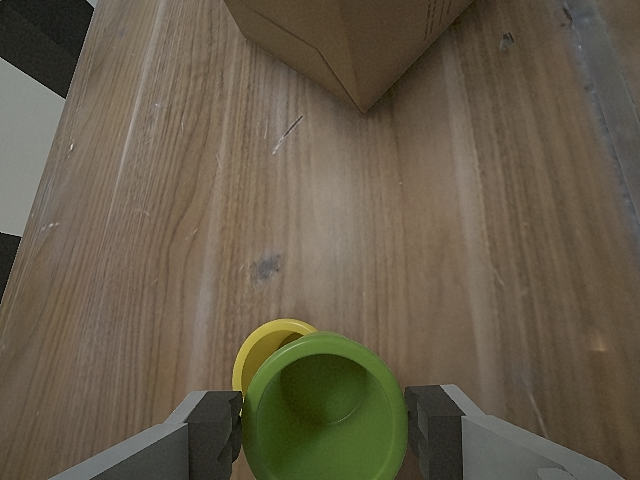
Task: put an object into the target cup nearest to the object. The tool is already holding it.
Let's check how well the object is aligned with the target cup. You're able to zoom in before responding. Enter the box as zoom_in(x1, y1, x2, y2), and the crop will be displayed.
zoom_in(130, 140, 470, 480)
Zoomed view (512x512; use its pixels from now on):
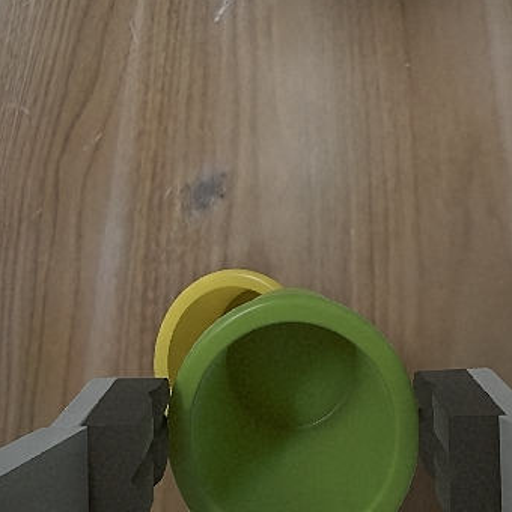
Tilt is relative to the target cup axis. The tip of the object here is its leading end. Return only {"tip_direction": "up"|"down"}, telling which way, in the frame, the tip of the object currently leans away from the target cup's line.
{"tip_direction": "up"}
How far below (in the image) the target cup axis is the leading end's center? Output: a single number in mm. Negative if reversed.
-3.6
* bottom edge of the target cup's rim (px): [227, 443]
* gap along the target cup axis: 5.9 mm
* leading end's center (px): [291, 357]
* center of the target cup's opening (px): [230, 361]
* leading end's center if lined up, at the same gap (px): [222, 366]
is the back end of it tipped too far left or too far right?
right
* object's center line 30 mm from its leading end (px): [292, 413]
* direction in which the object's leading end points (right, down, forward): [0.01, 0.11, 0.99]
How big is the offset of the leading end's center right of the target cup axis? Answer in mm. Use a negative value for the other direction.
+21.3
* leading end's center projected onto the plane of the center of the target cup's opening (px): [296, 352]
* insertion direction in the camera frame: [0.26, 0.25, 0.93]
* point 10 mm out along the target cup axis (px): [216, 369]
